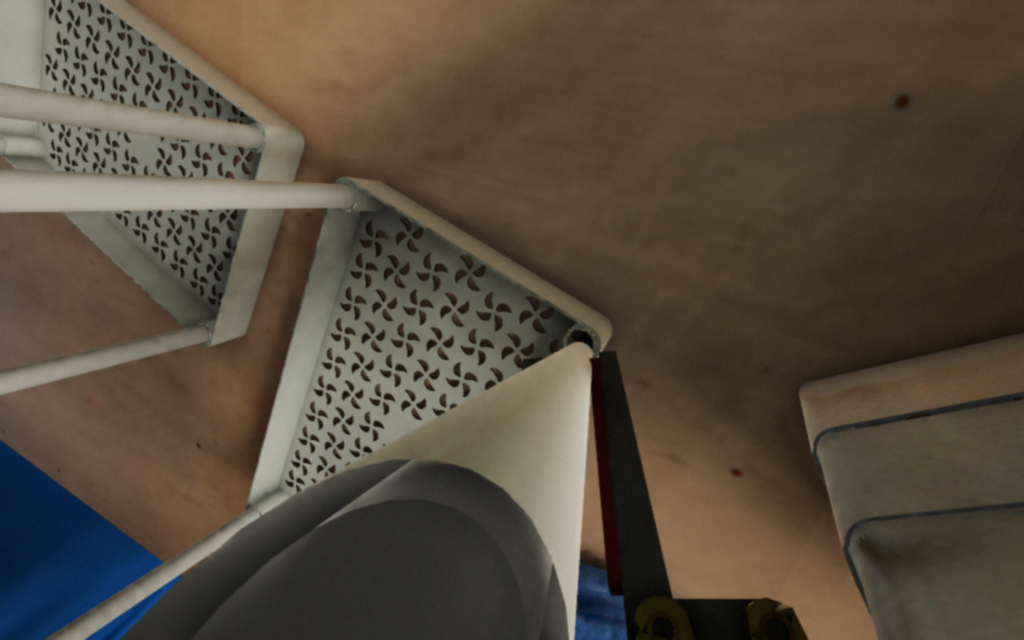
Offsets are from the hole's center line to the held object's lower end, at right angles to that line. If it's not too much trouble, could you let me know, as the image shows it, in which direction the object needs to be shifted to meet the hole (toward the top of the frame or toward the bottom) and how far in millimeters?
Toward the top of the frame, 2 mm

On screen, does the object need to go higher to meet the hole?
Yes

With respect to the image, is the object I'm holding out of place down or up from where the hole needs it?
down

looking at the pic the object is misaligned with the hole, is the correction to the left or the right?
to the left

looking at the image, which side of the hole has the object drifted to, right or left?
right

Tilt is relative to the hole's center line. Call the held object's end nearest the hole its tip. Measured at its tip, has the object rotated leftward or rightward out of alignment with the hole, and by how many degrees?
Leftward, 13.2°

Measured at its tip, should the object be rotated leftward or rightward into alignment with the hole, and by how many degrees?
Rightward, 13.2°

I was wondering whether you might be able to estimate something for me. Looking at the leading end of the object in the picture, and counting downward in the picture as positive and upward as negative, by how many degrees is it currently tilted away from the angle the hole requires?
+15.4°
